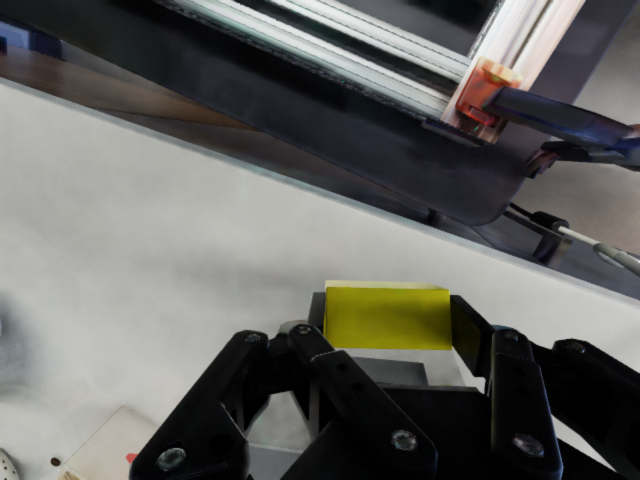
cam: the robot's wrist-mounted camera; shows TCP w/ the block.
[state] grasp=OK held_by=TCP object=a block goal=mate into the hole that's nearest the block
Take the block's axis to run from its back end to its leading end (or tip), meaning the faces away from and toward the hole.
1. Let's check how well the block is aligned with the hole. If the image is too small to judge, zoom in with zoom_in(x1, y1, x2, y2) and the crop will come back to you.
zoom_in(330, 180, 630, 480)
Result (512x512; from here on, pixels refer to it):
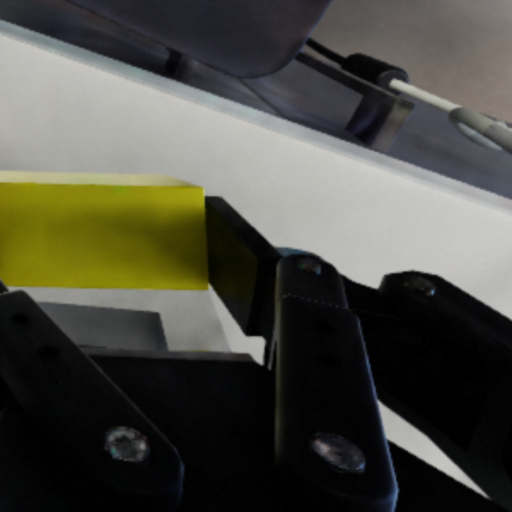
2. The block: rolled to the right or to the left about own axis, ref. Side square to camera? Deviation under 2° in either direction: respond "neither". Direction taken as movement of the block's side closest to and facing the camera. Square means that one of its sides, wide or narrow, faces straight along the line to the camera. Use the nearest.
right
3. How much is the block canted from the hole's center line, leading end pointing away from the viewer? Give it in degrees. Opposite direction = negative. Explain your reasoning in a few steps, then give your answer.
If it were straight, the block would be seen about 56° from end-on
It's seen about 73° from end-on
Its back end leans 73 - 56 = 17° away from the viewer, so its leading end points toward the viewer
Final answer: -17
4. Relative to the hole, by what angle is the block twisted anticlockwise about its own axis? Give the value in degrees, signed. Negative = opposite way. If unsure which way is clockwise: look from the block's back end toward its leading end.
+9
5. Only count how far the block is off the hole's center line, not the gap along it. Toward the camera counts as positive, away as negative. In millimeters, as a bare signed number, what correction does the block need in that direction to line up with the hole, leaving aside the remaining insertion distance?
-11.4
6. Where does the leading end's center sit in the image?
(90, 273)
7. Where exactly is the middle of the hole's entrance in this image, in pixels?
(72, 332)
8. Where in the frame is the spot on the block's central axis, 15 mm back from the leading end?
(91, 224)
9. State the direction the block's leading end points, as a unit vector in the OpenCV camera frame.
[-0.02, 1.00, -0.02]
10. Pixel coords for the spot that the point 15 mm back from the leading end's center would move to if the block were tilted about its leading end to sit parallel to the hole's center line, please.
(91, 230)
